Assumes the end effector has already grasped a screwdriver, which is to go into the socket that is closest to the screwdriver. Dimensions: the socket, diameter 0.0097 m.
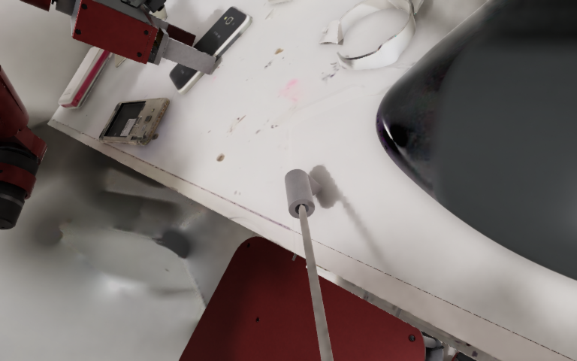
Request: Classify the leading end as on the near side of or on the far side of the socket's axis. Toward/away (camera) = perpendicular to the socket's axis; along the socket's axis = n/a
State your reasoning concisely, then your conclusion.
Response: Leading end at [301, 204], socket at [301, 209]
Gap along the axis ≈ 5.8 mm
Pushed straight in, it lands at [300, 199]
Its miss has a component of 10.2 px to the near side
Scale that way ≈ 1.11 px/mm
Offset = 10.2 / 1.11 = 9.2 mm
Final answer: Near side

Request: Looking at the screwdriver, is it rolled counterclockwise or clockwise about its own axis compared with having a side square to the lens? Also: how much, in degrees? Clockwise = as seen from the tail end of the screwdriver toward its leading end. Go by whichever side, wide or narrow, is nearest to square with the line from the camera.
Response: Unclear from this view: probably between 44° clockwise and 0°. A closer look or another angle would help.

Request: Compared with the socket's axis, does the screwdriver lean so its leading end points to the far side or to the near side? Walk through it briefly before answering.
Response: Leading end at [301, 204]
50 mm back along its center line: [310, 262]
If it were straight, that would be at [312, 265]
The difference has a component of 2.5 px to the near side
At about 1.21 px/mm, that's 2.5 / 1.21 = 2.1 mm
Its tail end leans asin(2.1 / 50) = 2° that way, so its leading end points to the far side
Final answer: Far side

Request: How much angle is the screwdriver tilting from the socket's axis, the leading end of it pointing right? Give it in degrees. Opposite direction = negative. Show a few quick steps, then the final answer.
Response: Leading end at [301, 204]
50 mm back along its center line: [310, 262]
If it were straight, that would be at [312, 265]
The difference has a component of 0.9 px left
At about 1.87 px/mm, that's 0.9 / 1.87 = 0.5 mm
Its tail end leans asin(0.5 / 50) = 1° that way, so its leading end points right
Final answer: 1
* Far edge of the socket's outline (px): [302, 214]
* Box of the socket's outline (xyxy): [294, 203, 308, 214]
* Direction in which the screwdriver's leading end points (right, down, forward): [-0.07, -0.56, 0.83]
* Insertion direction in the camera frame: [-0.09, -0.59, 0.80]
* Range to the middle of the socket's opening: 22.8 cm
